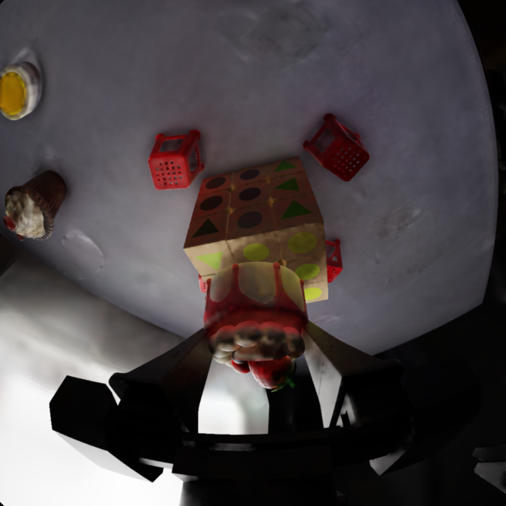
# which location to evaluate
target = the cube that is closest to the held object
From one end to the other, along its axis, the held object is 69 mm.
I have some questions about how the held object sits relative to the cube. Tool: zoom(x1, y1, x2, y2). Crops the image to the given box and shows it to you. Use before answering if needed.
zoom(90, 140, 380, 430)
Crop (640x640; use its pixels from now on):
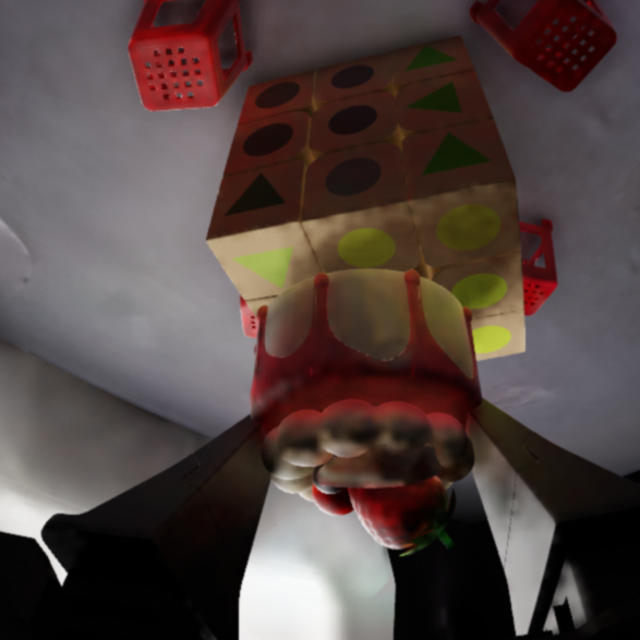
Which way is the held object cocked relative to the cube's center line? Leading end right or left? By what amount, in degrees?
Left, 0.6 degrees
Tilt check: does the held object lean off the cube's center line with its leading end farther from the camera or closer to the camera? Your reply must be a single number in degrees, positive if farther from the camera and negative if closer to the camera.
-0.4
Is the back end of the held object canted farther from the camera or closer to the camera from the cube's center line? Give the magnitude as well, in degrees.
Farther, 0.4 degrees
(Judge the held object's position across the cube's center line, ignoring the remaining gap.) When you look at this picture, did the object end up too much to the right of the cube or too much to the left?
left
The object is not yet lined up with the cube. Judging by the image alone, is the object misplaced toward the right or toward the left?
Toward the left
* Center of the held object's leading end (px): (361, 332)
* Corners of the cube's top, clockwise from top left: (202, 241), (520, 177), (526, 354), (304, 388)
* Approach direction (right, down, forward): [-0.01, -0.73, 0.68]
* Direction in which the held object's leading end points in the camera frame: [-0.03, -0.73, 0.68]
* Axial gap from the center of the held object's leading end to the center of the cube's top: 9 mm
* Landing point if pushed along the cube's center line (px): (361, 308)
